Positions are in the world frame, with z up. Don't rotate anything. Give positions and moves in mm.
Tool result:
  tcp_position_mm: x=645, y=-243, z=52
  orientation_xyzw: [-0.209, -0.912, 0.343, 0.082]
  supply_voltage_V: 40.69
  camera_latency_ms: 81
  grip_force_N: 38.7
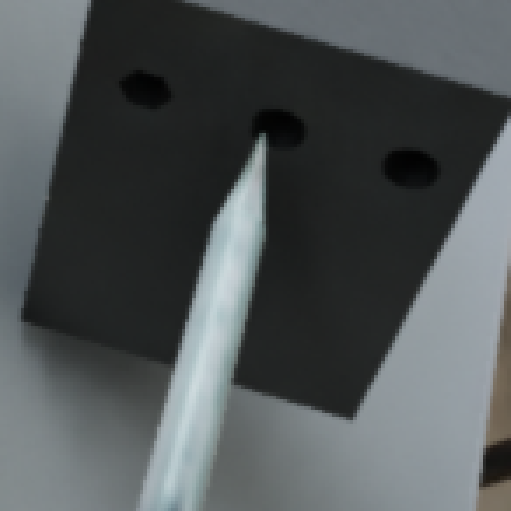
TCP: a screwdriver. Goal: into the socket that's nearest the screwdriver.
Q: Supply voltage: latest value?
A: 40.69 V
